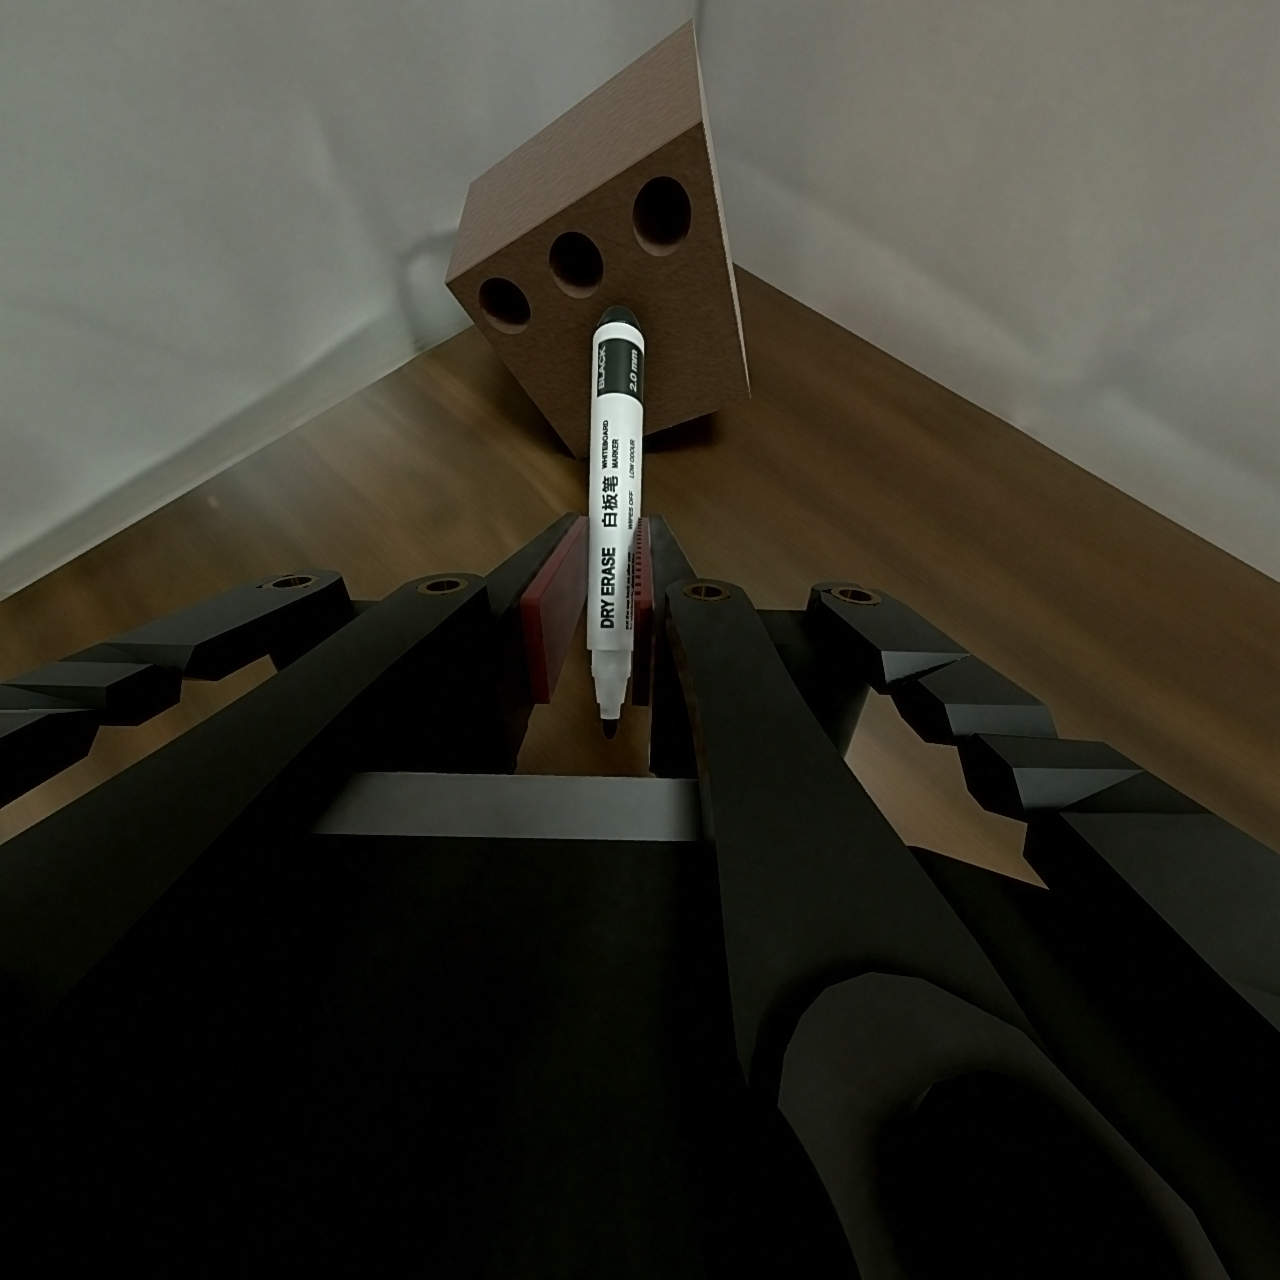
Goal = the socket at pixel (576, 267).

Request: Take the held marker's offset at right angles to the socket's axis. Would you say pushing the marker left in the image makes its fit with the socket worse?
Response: No
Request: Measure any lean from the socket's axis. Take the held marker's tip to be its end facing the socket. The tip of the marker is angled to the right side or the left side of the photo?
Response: It is angled to the left side.
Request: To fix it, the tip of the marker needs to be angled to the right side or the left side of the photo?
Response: It needs to be angled to the right side.
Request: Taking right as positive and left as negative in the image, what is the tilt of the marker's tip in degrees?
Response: -2°
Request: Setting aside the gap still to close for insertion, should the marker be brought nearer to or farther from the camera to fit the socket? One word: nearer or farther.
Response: nearer
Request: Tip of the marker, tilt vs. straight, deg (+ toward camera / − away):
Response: 19°
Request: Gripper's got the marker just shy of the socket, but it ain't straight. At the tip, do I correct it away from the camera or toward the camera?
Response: Away
